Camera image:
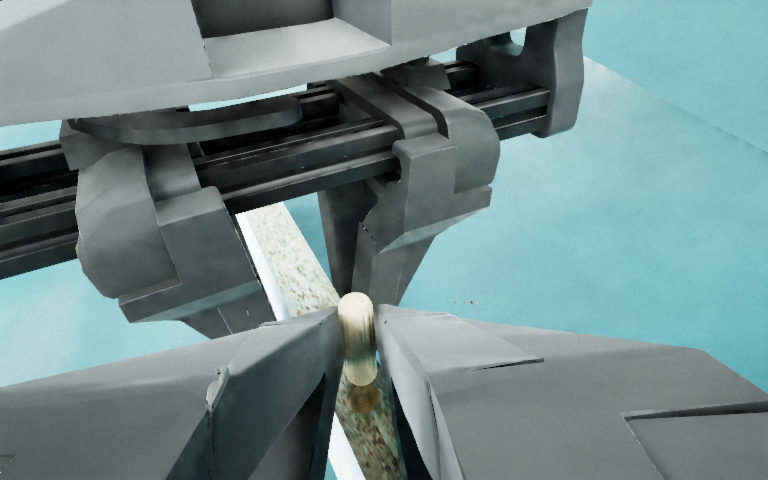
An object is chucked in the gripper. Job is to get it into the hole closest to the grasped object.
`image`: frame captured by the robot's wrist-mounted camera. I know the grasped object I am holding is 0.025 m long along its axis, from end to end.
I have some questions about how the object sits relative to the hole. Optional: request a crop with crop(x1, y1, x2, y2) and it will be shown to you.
crop(280, 280, 440, 440)
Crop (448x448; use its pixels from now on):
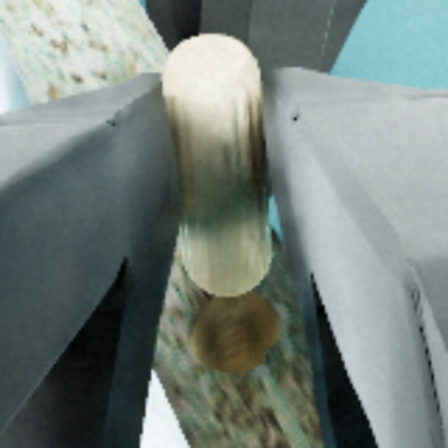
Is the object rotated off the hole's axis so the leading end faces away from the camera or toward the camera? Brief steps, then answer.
If it were straight, the object would be seen about 36° from end-on
It's seen about 43° from end-on
Its back end leans 43 - 36 = 7° away from the camera, so its leading end points toward the camera
Answer: toward
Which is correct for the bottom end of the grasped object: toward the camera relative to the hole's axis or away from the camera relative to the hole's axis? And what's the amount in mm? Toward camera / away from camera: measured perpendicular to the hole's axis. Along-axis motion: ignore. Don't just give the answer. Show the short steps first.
Leading end at x=228, y=271, hole at x=235, y=329
Gap along the axis ≈ 1.3 mm
Pushed straight in, it lands at x=229, y=280
Its miss has a component of 49.4 px away from the camera
Scale that way ≈ 9.64 px/mm
Offset = 49.4 / 9.64 = 5.1 mm
Answer: away, 5.1 mm
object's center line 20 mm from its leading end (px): x=213, y=100
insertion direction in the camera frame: [0.03, 0.79, 0.61]
